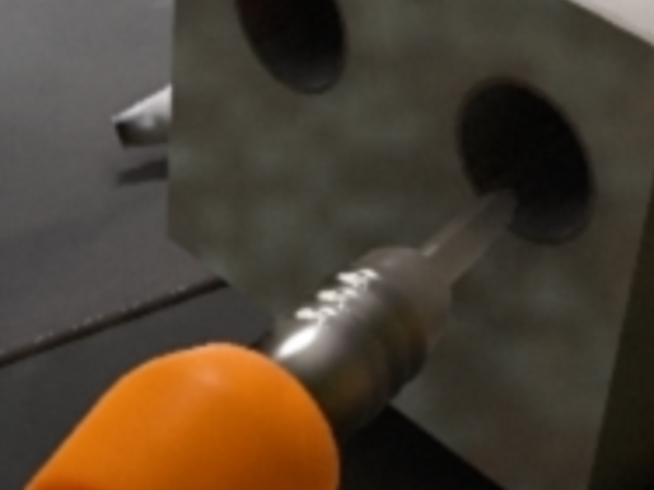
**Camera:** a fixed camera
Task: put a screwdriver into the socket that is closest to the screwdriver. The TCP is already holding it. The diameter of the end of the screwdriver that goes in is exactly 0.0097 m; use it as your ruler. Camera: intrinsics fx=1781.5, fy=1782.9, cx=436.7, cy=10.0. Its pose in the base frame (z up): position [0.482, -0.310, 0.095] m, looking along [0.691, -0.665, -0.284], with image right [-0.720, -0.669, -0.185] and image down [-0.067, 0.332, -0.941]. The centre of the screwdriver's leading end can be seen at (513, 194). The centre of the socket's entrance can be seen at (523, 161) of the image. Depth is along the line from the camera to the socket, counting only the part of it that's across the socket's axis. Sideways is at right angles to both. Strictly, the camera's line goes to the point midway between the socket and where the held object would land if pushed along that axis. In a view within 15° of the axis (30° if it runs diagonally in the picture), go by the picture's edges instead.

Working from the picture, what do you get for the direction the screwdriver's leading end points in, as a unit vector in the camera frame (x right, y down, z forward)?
[0.51, -0.36, 0.78]

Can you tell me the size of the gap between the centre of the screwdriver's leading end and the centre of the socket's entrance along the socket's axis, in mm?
1.6 mm

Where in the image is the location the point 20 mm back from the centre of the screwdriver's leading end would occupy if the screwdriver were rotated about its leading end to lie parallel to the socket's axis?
(341, 301)

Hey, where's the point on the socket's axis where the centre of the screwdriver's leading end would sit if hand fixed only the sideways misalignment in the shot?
(511, 169)

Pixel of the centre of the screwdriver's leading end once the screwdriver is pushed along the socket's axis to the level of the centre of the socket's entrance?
(525, 186)

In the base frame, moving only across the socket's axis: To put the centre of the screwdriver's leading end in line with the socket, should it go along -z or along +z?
+z

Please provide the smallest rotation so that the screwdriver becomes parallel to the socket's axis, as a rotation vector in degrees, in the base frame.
[1, 0, -11]

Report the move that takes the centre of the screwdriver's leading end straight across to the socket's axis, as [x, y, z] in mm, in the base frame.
[-0.3, 0.0, 2.3]

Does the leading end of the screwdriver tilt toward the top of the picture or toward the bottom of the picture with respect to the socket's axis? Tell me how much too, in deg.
up, 7°

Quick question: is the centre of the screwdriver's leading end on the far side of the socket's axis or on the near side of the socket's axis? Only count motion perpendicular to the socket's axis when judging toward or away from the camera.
far side

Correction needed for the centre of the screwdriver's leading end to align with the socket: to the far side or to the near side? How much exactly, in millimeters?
near side, 1.4 mm

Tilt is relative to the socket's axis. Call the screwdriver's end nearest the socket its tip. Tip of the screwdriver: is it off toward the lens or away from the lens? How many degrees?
Away from the lens, 9°

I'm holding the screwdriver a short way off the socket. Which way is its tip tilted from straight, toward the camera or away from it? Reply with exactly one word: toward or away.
away
